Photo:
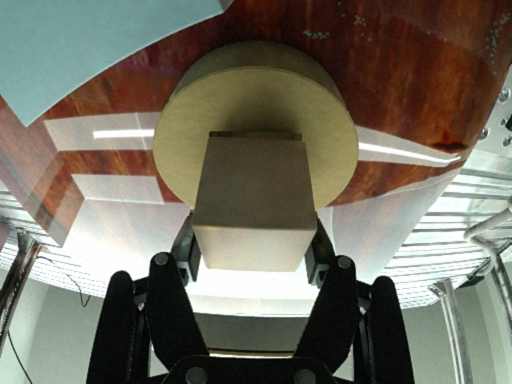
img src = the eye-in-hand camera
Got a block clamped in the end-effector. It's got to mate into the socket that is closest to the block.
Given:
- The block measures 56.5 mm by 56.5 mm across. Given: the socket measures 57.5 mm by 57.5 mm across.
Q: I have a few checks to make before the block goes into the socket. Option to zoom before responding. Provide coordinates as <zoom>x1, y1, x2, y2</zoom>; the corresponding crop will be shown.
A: <zoom>160, 80, 360, 280</zoom>
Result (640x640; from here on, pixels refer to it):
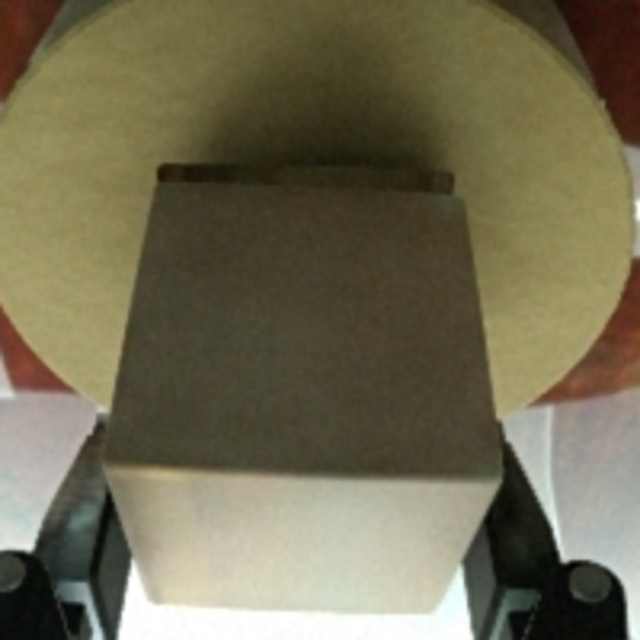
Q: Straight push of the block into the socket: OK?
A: No. Swing the block's back end 4.3° nearer to the camera, pivoting on its leading end. Shift the block 3.4 mm further from the camera. Then slide it straight in.
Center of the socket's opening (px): (303, 276)
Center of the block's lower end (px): (304, 287)
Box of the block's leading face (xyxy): [154, 177, 465, 375]
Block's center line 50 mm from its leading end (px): (298, 509)
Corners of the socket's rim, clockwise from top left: (155, 163), (456, 171), (422, 369), (181, 361)
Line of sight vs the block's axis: 48.0°
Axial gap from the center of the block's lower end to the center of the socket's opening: 7.0 mm
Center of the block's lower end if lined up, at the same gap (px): (302, 299)
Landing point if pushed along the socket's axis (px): (305, 264)
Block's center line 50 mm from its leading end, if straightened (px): (295, 498)
